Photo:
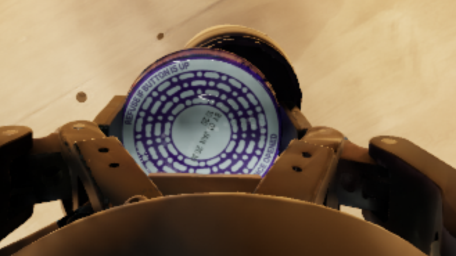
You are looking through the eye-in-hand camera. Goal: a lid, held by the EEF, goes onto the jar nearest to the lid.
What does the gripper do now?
Tilt the lid's tail end 10° up in the image, pivoting on its leading end. Shift the lid 16 mm right and 6 mm up in the image. Then push it straight on.
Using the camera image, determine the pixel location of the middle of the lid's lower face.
(201, 123)
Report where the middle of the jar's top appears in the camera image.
(237, 104)
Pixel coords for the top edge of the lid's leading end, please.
(201, 46)
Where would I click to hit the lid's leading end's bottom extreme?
(201, 194)
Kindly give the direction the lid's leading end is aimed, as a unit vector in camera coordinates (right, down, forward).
[-0.04, -0.21, 0.98]
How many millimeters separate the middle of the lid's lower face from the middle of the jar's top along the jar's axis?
Can't tell exactly from nearly end-on: roughly 1 to 19 mm. A side view would help.
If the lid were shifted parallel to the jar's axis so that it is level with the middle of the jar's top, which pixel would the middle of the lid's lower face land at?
(201, 117)
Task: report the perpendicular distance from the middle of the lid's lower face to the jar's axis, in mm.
17 mm
